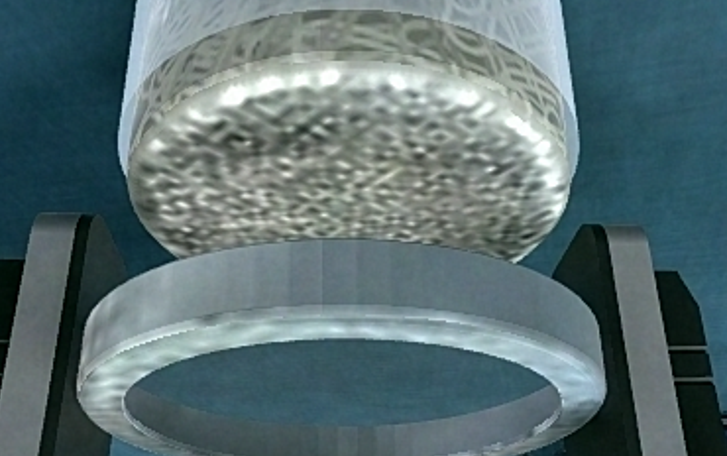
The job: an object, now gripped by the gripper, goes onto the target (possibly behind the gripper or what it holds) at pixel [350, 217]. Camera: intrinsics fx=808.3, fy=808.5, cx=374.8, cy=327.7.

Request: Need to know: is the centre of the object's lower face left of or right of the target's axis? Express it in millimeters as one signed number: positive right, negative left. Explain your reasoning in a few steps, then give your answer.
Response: Leading end at [344, 359], target at [350, 217]
Gap along the axis ≈ 17.7 mm
Pushed straight on, it lands at [345, 237]
Its miss has a component of 5.5 px left
Scale that way ≈ 7.57 px/mm
Offset = 5.5 / 7.57 = 0.7 mm
Answer: -0.7
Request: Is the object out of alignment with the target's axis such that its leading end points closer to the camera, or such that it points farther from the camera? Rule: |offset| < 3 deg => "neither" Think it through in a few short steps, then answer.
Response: If it were straight, the object would be seen about 69° from end-on
It's seen about 69° from end-on
Its rear end leans 69 - 69 = 0°
Answer: neither
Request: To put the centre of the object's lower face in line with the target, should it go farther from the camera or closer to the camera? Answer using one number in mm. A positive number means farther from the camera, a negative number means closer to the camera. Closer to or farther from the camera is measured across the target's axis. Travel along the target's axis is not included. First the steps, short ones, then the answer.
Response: Leading end at [344, 359], target at [350, 217]
Gap along the axis ≈ 17.7 mm
Pushed straight on, it lands at [345, 237]
Its miss has a component of 19.9 px farther from the camera
Scale that way ≈ 3.87 px/mm
Offset = 19.9 / 3.87 = 5.1 mm
Answer: -5.1
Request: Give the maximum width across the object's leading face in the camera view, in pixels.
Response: 512 px
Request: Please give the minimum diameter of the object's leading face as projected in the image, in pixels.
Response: 190 px
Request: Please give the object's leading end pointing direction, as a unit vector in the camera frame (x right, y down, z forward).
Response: [-0.02, -0.92, 0.39]
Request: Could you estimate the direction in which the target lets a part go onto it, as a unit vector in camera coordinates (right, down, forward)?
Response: [-0.01, -0.92, 0.40]
